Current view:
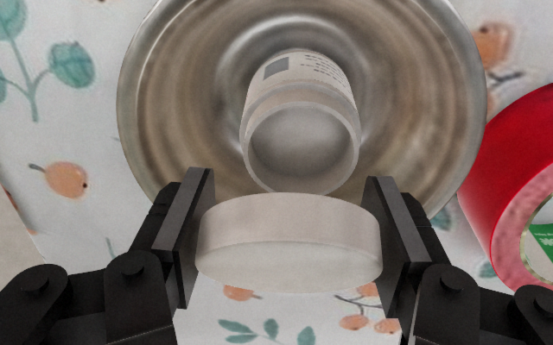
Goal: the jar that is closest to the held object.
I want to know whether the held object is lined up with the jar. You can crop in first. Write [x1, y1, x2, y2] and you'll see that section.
[100, 30, 410, 340]
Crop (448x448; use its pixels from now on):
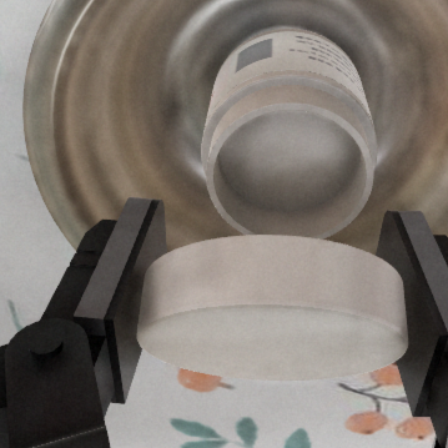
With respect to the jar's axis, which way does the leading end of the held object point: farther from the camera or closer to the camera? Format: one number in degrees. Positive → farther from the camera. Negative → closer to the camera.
-26
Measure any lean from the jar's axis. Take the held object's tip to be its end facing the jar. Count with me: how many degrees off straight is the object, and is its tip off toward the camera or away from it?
26 degrees, toward the camera.
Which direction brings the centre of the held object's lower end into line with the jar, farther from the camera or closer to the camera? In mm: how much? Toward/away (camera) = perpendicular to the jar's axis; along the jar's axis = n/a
1 mm closer
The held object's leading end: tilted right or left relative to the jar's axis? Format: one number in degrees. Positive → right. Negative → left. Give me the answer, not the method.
+1
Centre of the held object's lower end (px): (272, 290)
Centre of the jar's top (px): (289, 180)
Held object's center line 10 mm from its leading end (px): (271, 339)
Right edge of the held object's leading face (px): (401, 292)
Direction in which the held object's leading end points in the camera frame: [0.04, -0.87, 0.49]
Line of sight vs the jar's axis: 32°
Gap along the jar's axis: 41 mm
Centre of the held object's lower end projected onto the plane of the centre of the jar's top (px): (273, 182)
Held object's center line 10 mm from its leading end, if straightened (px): (272, 327)
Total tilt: 26°
